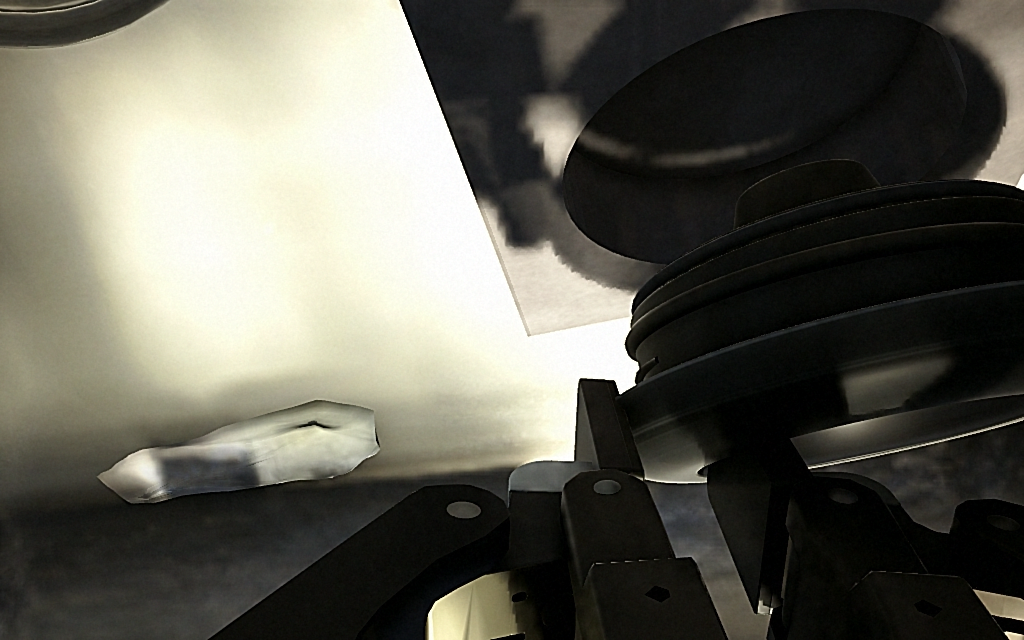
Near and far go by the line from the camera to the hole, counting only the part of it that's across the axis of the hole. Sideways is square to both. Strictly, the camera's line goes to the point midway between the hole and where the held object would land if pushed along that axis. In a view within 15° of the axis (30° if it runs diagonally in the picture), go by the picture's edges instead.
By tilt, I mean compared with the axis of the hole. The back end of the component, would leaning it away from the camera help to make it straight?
No

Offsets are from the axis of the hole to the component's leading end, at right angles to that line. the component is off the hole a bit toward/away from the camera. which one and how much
toward, 0.9 mm

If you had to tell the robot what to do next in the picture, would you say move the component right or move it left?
I'd say move it left.

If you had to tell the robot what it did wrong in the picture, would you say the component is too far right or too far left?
I'd say it's too far right.
